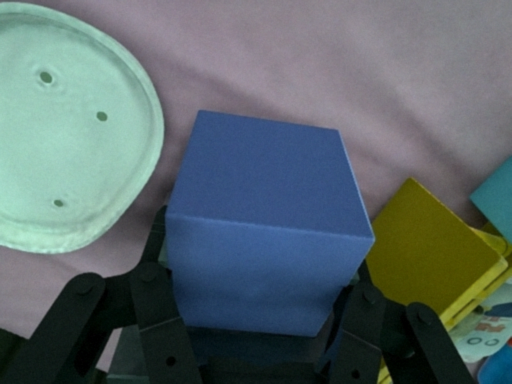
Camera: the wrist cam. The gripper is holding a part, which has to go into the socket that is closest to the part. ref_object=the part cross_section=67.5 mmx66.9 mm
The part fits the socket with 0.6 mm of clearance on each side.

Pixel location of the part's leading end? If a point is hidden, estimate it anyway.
[247, 268]

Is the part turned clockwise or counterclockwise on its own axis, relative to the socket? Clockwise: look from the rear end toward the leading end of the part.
clockwise

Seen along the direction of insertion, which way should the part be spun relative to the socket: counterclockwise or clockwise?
It should be spun counterclockwise.

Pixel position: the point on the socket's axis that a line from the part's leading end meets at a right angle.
[245, 268]

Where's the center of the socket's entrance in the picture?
[244, 274]

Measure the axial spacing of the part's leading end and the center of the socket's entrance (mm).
5

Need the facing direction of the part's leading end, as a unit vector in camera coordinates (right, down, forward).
[-0.15, 0.74, 0.66]

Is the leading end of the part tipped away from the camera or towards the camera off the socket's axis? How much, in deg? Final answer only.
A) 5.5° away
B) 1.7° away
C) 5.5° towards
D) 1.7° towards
A

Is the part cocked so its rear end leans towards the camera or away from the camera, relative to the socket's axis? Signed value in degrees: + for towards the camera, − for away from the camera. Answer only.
5.5

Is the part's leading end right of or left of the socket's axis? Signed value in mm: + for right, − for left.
1

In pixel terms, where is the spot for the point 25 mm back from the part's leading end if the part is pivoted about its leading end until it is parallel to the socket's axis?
[254, 235]

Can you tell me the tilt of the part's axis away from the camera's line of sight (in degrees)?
35.2

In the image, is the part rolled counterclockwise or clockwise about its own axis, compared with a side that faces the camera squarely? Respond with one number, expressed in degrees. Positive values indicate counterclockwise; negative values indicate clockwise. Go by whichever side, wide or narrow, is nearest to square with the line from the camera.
8.7

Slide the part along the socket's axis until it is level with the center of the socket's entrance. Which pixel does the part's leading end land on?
[245, 275]
